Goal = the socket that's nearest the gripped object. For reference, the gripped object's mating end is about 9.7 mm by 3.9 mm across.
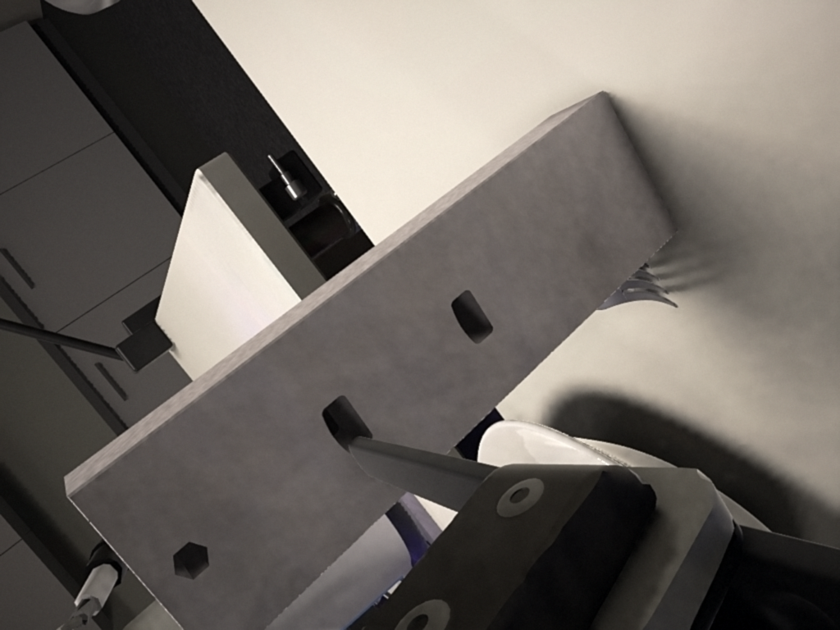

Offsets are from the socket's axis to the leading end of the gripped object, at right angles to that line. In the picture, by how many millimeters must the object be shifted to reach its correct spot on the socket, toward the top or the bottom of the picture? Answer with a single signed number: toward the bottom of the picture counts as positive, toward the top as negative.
-5.4 mm

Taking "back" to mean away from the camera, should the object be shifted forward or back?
back

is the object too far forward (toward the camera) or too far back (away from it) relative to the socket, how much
too far forward, 5.0 mm

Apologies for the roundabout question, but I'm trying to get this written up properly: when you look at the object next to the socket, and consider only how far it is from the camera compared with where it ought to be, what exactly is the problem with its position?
It's too close to the camera
